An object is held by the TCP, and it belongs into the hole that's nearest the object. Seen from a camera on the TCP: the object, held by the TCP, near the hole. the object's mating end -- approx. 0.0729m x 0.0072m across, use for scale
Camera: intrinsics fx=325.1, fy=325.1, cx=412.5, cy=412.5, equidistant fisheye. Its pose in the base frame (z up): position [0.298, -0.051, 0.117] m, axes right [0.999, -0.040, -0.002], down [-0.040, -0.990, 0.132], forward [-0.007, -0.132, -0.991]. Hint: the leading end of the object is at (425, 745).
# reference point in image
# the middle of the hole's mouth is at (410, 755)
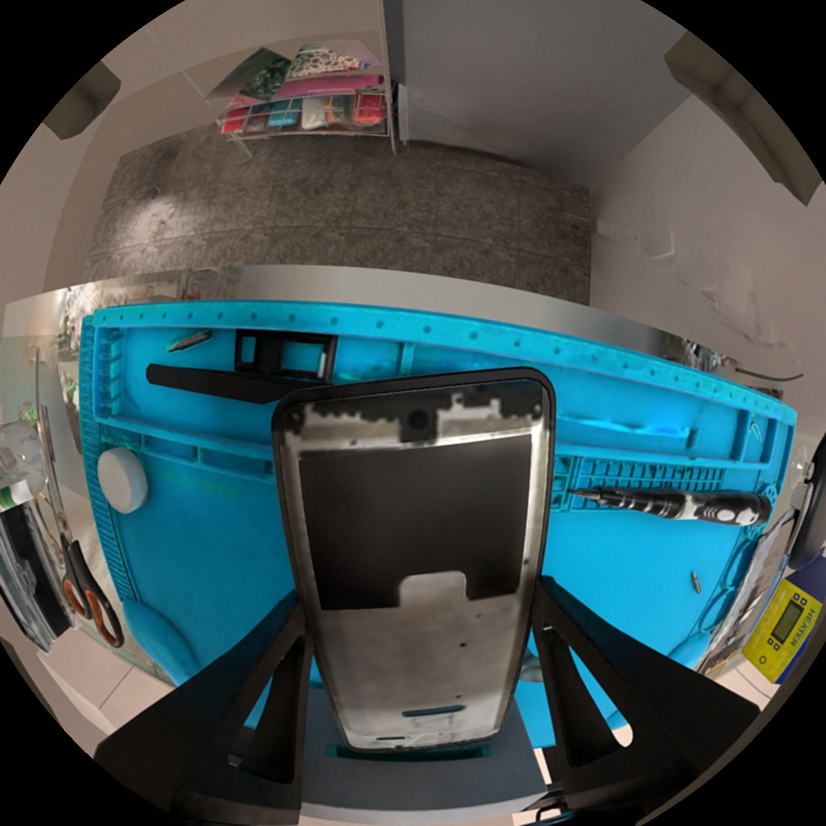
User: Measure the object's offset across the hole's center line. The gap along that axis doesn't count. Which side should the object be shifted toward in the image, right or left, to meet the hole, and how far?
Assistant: Left, 5.1 mm
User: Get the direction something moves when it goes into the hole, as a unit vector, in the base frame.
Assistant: [-0.15, -0.99, 0.00]
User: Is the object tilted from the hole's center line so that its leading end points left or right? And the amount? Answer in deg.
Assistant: Right, 9°
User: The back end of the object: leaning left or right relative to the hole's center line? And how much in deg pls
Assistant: Left, 9°
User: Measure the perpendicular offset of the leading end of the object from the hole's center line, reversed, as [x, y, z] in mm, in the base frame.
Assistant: [-6.1, 0.9, 2.7]
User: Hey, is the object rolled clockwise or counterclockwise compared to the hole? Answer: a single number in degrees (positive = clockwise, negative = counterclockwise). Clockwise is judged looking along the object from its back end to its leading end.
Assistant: -2
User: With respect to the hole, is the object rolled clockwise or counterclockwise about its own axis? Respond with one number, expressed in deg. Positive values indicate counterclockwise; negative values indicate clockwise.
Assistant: 2
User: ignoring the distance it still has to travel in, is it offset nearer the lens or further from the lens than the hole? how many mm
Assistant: further from the lens, 4.3 mm
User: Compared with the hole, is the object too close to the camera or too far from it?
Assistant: Too far
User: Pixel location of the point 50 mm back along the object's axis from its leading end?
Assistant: (421, 697)
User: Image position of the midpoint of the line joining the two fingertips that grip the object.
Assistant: (421, 601)
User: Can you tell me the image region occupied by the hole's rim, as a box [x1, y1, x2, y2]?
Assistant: [333, 744, 483, 757]
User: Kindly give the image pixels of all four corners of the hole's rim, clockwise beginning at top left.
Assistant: (335, 744), (480, 745), (483, 757), (333, 756)
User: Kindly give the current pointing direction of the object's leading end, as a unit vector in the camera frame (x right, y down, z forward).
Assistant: [0.05, 0.99, 0.12]
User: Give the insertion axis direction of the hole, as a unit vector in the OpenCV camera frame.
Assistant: [-0.11, 0.98, 0.13]
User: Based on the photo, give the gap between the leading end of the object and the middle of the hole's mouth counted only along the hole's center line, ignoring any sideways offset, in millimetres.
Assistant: 9.7 mm
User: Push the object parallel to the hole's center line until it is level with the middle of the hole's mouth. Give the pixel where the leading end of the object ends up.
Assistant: (422, 751)
